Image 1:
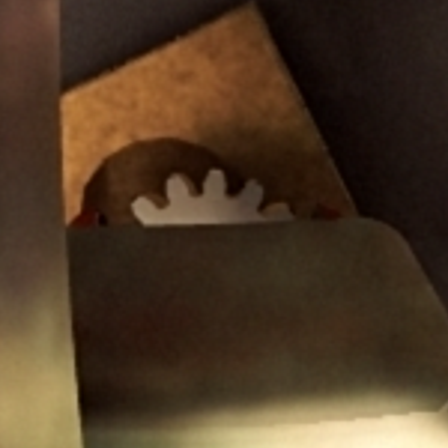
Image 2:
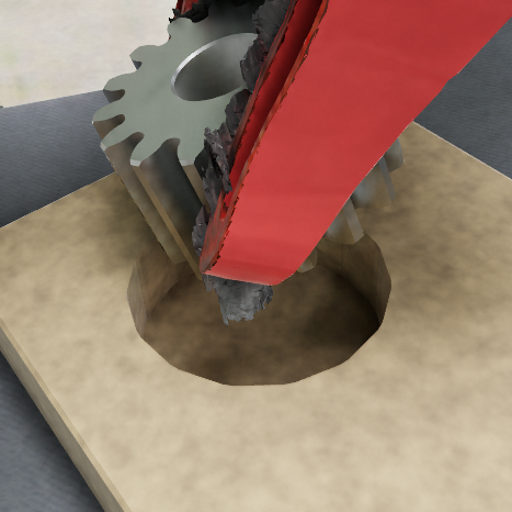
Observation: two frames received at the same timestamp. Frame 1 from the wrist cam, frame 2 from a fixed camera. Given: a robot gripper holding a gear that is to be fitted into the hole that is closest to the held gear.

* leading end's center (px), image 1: (211, 260)
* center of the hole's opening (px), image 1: (166, 222)
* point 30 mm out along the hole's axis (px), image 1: (147, 273)
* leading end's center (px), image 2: (275, 189)
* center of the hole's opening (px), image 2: (255, 279)
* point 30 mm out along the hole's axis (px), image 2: (245, 129)
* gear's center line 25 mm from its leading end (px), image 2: (220, 67)
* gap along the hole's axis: 8.8 mm
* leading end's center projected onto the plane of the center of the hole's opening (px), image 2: (276, 228)
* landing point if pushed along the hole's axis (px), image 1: (214, 246)

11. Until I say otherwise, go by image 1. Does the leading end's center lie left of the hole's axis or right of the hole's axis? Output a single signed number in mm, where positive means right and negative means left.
12.4

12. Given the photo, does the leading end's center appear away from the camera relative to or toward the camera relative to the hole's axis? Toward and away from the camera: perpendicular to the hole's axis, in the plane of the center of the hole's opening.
away

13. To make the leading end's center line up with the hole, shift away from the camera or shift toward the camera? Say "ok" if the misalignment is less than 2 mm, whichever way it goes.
toward

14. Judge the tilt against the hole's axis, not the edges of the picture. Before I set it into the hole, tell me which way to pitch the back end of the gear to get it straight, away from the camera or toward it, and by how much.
Away from the camera by 17°
